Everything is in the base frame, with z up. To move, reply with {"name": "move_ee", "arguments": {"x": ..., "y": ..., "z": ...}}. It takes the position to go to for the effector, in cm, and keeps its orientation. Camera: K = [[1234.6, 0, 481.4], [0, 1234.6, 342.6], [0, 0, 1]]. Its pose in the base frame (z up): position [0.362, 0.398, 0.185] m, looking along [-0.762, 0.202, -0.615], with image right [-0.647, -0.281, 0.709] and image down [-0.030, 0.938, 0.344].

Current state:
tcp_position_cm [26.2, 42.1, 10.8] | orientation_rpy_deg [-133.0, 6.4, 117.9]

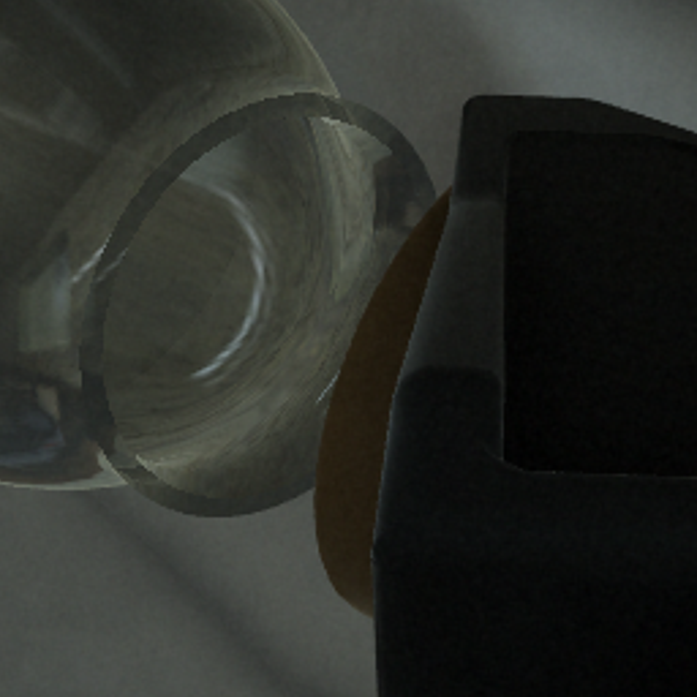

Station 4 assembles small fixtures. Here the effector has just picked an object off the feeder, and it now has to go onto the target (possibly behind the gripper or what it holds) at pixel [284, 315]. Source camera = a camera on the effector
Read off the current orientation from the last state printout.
[-133.0, 6.4, 117.9]
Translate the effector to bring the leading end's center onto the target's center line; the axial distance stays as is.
{"name": "move_ee", "arguments": {"x": 28.1, "y": 41.8, "z": 10.8}}
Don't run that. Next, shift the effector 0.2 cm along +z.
{"name": "move_ee", "arguments": {"x": 26.2, "y": 42.1, "z": 11.0}}
